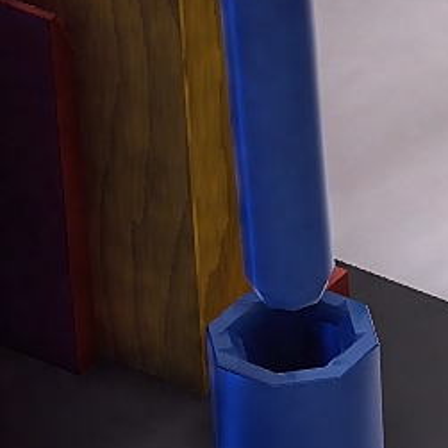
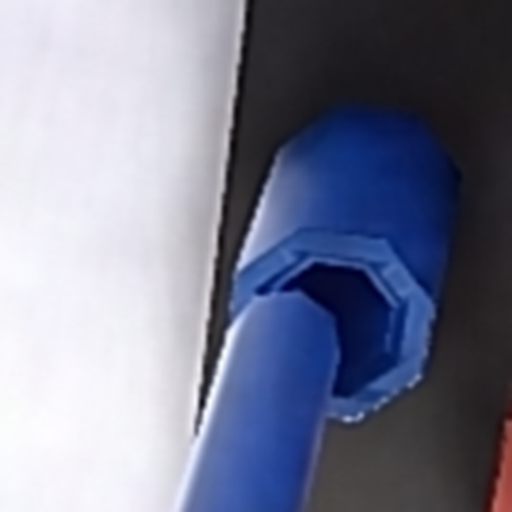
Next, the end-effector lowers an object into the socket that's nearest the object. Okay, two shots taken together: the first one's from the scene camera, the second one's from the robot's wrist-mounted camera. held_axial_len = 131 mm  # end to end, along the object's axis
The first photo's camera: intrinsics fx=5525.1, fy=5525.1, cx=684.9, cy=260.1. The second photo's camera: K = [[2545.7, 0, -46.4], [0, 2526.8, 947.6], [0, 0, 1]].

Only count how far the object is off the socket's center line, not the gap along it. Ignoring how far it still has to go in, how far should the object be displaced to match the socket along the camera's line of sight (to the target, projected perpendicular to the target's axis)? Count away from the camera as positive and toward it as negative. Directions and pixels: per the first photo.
+4.6 mm

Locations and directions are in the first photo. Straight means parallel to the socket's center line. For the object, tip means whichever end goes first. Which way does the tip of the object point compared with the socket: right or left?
Right

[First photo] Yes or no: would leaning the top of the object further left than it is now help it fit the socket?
no

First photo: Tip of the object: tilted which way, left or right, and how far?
2° to the right
